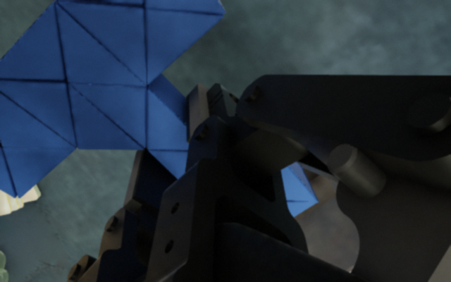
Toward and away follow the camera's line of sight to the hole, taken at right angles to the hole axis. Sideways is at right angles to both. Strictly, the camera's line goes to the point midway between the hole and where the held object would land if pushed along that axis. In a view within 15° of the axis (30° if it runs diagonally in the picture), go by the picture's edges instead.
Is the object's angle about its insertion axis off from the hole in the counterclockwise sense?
Yes.
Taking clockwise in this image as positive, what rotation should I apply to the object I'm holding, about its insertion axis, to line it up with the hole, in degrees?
+3°
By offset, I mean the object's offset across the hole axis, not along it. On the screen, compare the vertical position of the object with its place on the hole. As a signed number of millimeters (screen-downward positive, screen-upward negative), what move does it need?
-6.3 mm
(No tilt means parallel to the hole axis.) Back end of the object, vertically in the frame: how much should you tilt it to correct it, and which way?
2°, down
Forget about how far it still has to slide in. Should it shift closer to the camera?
No
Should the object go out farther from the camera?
Yes
